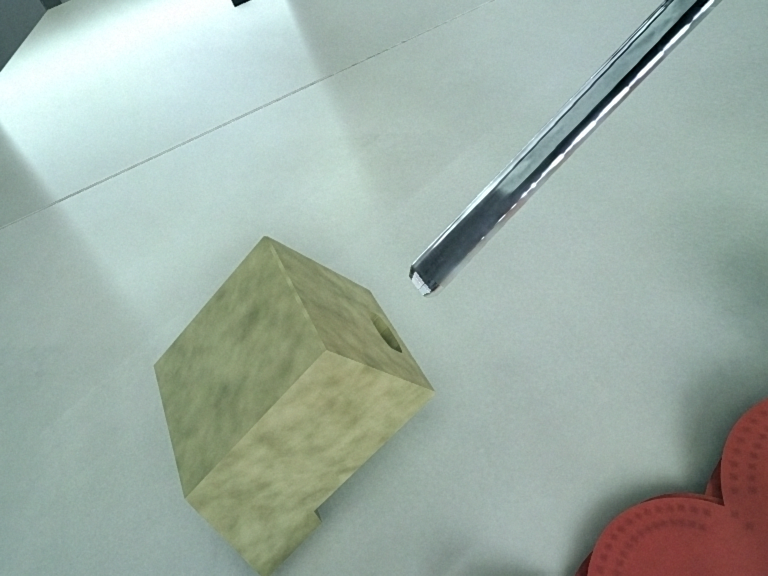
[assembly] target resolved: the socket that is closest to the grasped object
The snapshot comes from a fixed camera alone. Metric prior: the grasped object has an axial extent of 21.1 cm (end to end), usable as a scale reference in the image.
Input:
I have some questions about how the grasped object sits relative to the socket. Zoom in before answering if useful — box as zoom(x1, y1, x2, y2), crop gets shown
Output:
zoom(290, 150, 540, 400)
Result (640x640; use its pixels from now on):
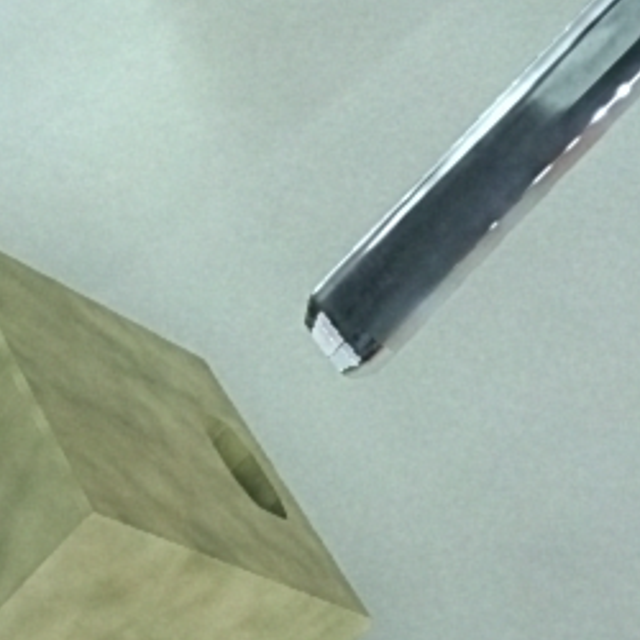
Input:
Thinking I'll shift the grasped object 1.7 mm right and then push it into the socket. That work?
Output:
Yes. It's already straight, so go ahead.
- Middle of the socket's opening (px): [241, 463]
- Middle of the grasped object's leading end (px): [327, 349]
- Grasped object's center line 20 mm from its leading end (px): [480, 191]
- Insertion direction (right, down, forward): [-0.67, 0.70, 0.24]
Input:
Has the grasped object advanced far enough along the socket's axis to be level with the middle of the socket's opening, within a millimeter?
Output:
No
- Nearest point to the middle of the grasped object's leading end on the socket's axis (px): [341, 360]
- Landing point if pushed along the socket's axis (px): [227, 452]
